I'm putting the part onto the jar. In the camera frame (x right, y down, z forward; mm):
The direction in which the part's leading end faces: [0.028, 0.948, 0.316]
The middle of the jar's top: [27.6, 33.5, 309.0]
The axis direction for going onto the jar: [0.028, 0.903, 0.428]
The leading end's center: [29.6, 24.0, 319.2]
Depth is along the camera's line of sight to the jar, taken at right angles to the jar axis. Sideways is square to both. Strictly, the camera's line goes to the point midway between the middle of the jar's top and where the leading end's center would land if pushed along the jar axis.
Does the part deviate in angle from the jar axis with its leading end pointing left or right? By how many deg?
right, 1°
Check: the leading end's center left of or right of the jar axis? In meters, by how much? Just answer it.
right, 0.001 m
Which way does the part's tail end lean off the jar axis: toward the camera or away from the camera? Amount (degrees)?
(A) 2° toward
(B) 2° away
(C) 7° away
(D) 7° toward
C
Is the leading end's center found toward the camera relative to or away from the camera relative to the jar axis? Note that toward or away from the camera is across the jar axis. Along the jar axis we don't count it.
away
